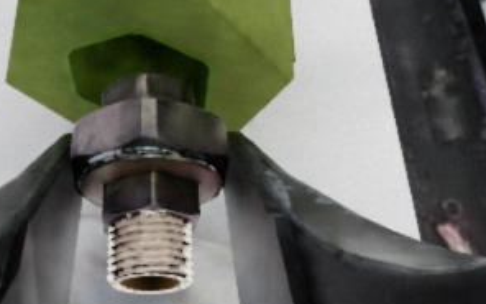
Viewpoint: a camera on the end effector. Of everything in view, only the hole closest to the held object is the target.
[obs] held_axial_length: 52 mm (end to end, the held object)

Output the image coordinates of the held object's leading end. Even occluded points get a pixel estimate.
(149, 95)
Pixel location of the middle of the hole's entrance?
(139, 82)
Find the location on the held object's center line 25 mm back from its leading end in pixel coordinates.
(150, 175)
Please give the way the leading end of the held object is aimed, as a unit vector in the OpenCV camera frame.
[-0.01, -0.79, 0.62]
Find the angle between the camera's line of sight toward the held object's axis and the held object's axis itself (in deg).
57
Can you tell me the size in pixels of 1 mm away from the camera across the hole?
1.8
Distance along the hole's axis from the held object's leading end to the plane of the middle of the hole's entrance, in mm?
5 mm
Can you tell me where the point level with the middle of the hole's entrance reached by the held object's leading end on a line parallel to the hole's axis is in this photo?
(151, 82)
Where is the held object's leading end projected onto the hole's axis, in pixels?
(137, 95)
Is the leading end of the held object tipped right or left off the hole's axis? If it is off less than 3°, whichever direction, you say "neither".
Left
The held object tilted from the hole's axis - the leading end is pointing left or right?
Left
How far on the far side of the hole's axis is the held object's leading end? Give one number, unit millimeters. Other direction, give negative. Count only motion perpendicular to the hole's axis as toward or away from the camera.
-1
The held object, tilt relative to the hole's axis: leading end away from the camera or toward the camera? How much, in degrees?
1° away
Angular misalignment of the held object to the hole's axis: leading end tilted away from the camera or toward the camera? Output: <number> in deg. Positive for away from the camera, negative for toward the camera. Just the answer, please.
1
